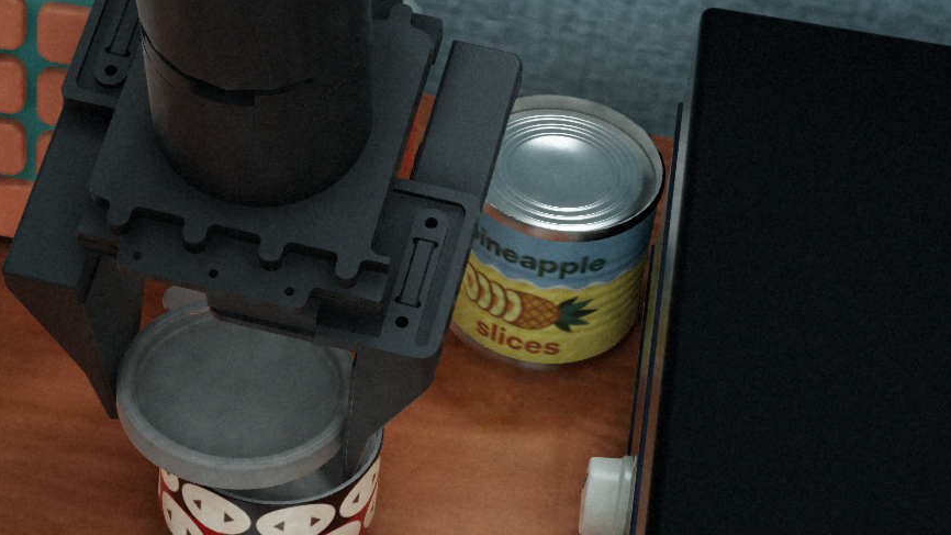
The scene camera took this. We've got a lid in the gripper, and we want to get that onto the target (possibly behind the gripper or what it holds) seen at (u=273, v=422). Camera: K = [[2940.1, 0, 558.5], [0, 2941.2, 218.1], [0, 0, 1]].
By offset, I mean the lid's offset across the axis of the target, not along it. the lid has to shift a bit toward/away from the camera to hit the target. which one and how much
away, 4.6 mm

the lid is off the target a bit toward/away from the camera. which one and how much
toward, 4.6 mm

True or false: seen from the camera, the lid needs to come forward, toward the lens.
False

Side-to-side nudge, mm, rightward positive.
10.4 mm

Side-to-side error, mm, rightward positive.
-10.4 mm

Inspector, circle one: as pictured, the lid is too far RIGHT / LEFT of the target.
Left
